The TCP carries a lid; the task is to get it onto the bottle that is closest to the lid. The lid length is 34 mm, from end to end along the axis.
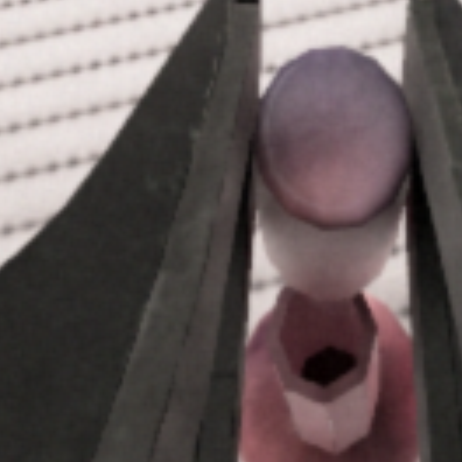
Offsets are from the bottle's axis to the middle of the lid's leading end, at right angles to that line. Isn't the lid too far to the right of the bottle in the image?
Yes
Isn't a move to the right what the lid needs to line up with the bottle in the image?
No
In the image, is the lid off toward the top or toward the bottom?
Top
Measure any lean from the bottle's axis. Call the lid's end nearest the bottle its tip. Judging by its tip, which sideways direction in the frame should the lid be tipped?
Right
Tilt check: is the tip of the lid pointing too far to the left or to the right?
left
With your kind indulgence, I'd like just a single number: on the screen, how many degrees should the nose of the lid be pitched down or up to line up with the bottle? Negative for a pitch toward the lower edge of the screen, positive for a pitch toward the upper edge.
-6°
